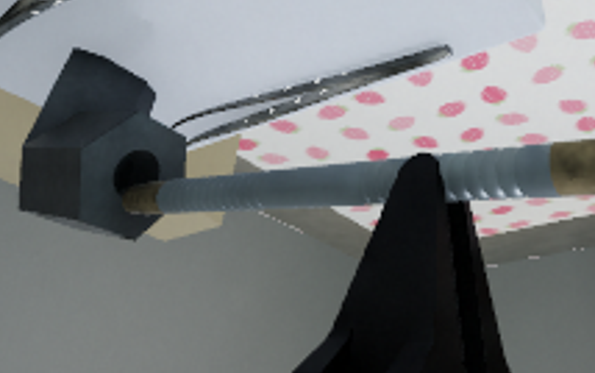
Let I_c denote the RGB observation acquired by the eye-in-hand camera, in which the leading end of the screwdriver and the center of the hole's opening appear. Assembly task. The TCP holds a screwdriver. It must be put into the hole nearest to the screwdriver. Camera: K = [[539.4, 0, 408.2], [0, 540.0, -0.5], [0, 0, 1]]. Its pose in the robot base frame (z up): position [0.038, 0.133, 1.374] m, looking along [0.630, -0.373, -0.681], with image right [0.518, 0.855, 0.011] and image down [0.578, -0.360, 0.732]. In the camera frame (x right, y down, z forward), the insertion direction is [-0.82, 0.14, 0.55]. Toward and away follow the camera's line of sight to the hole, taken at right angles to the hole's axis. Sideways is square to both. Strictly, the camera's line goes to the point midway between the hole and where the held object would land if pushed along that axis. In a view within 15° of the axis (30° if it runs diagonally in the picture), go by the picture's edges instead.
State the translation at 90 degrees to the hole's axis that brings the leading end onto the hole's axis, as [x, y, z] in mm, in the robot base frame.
[-1.5, 1.8, -6.1]
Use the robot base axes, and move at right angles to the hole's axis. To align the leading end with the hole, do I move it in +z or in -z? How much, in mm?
-z, 6.1 mm
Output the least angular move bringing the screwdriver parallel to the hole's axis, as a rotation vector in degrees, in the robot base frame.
[5, 1, -2]
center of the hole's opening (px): [137, 174]
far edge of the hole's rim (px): [159, 177]
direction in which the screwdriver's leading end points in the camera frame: [-0.82, 0.23, 0.53]
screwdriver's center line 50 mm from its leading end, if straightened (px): [254, 214]
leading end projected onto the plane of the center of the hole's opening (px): [130, 199]
